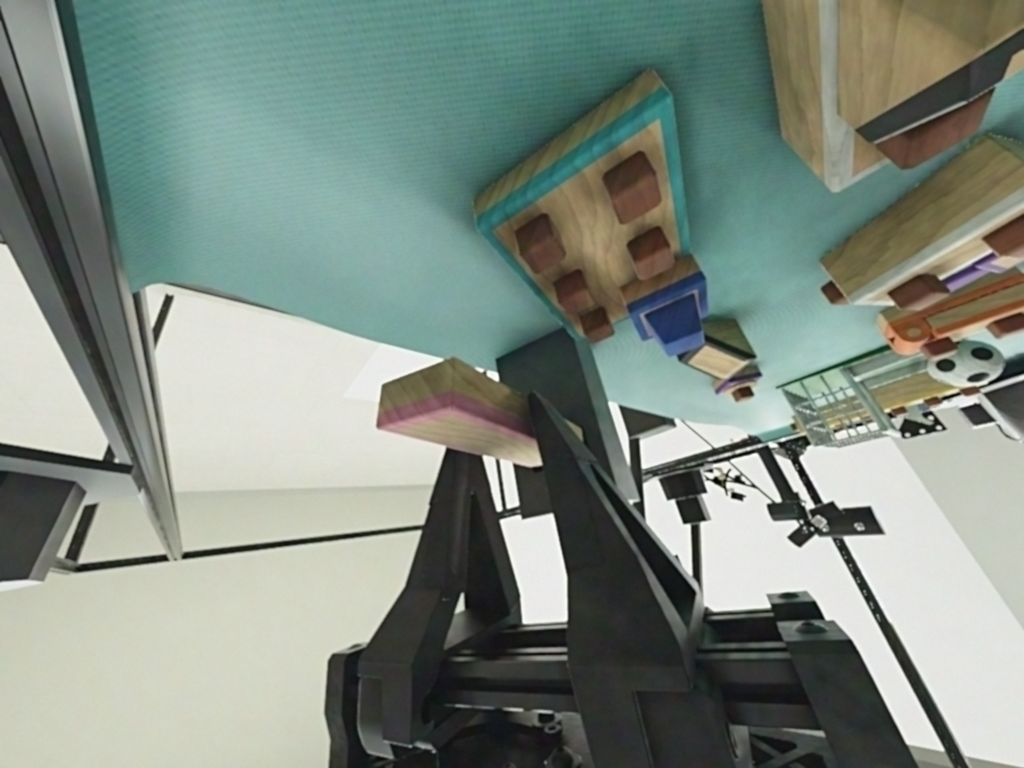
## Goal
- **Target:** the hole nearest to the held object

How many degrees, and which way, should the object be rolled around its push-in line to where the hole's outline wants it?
7° counterclockwise.

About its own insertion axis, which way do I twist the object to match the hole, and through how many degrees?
Counterclockwise, through 7 degrees.

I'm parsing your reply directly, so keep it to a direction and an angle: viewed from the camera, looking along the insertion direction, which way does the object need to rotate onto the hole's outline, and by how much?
counterclockwise 7°

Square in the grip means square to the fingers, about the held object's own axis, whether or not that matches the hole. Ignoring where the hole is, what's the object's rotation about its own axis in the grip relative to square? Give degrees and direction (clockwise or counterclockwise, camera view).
7° clockwise

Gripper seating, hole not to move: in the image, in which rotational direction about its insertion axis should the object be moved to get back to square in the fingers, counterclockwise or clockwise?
Counterclockwise

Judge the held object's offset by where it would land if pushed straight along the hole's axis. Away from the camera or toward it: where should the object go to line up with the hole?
Away from it
